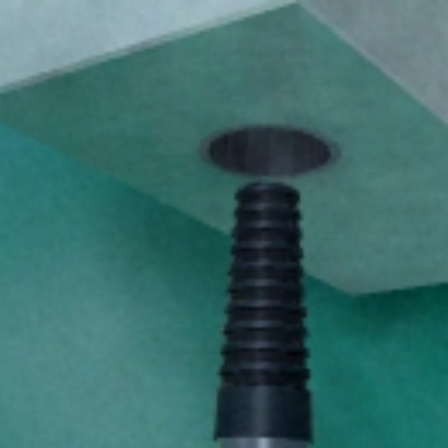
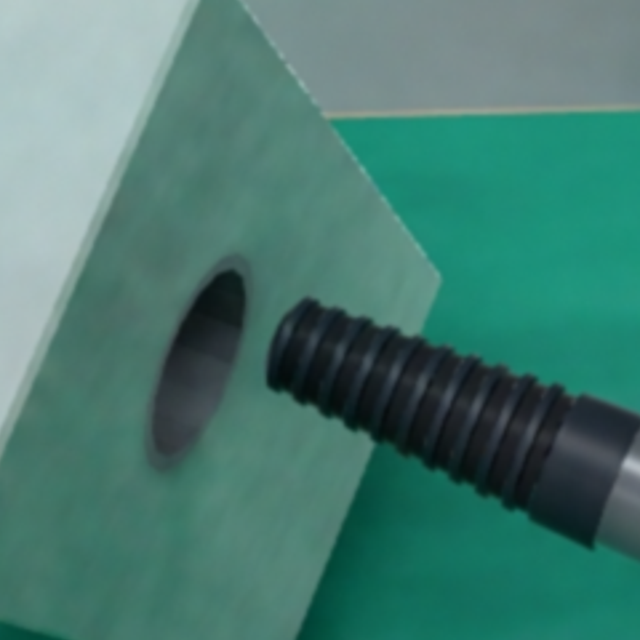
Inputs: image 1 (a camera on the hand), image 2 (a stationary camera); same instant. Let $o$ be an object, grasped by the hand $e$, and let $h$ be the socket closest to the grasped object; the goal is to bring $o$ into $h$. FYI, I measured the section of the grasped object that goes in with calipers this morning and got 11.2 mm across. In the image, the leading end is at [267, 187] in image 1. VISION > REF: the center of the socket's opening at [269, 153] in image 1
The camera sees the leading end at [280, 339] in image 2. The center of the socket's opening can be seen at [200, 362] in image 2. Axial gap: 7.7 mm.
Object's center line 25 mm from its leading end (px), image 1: [264, 388]
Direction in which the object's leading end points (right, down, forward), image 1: [0.04, -0.90, 0.43]
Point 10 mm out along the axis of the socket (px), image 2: [303, 402]
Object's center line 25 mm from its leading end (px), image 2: [553, 455]
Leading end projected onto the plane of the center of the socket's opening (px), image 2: [199, 308]
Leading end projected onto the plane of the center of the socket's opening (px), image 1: [269, 133]

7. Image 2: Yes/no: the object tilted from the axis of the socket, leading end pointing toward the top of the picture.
Yes

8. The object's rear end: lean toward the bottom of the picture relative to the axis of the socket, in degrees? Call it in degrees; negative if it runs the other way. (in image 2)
2

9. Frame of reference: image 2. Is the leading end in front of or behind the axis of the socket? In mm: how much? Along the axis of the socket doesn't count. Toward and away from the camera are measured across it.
In front, 5 mm

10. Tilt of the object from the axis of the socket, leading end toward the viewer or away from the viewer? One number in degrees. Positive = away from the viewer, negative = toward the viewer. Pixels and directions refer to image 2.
-3

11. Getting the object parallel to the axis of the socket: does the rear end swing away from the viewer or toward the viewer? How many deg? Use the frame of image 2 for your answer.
Toward, 3°
